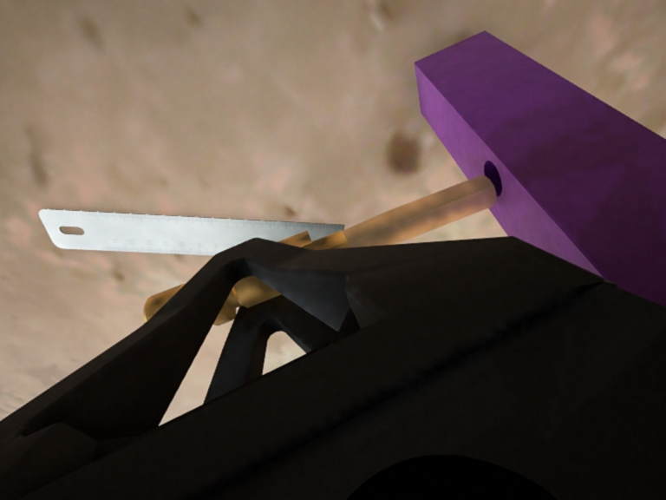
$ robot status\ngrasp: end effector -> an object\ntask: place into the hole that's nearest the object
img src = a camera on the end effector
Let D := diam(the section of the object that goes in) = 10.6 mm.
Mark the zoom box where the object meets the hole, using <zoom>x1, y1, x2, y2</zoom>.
<zoom>310, 110, 510, 310</zoom>
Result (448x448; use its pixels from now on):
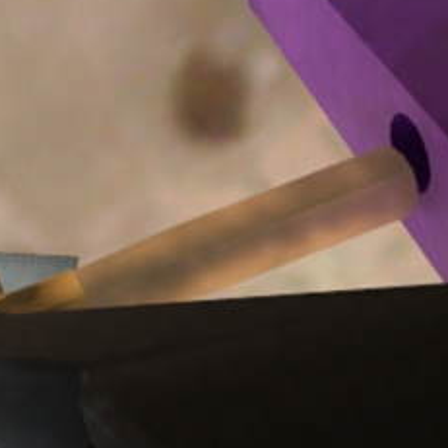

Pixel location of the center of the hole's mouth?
(409, 154)

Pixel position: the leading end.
(391, 182)

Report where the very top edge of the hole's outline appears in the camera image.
(396, 113)

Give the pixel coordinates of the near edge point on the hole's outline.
(425, 147)

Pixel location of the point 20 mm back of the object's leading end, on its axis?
(264, 232)

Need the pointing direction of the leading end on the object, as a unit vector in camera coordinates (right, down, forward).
[0.93, -0.36, 0.06]

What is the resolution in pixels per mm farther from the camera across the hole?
2.8

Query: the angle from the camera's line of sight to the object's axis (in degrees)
57

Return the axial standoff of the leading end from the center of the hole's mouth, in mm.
3.4

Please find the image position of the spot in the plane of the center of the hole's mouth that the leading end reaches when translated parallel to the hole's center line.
(415, 173)

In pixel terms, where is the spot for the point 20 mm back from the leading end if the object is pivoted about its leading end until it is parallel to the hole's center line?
(253, 230)

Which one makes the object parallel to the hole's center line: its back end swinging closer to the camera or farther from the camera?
Farther

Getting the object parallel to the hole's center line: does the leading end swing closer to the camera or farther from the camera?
Closer

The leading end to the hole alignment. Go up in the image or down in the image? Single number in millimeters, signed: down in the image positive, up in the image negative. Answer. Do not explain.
-2.9

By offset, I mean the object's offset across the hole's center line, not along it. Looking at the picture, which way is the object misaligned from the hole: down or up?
Down
